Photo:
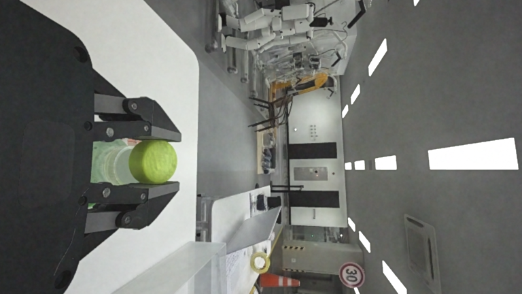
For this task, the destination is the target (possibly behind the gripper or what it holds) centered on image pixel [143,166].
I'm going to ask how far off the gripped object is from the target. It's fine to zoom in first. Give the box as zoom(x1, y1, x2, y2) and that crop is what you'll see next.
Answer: zoom(80, 100, 180, 200)
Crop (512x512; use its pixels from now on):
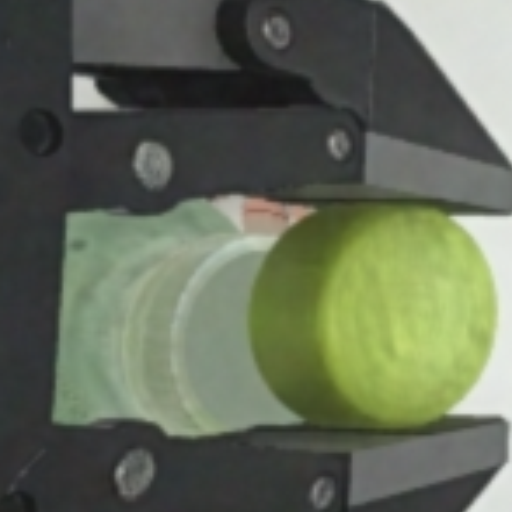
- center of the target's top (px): (326, 340)
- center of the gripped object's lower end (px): (356, 315)
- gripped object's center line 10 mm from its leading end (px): (410, 315)
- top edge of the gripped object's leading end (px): (359, 202)
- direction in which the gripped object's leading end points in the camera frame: [-0.92, 0.03, 0.38]
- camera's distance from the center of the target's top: 17.1 cm
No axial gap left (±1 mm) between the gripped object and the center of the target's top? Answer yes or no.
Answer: no
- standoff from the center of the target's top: 6 mm
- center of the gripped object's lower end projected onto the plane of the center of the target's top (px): (315, 316)
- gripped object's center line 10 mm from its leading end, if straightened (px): (420, 313)
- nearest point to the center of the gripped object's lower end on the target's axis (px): (366, 340)
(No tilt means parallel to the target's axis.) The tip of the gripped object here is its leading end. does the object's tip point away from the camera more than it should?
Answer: yes
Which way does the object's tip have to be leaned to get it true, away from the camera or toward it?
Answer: Toward
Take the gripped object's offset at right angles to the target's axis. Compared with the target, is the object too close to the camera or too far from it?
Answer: Too close
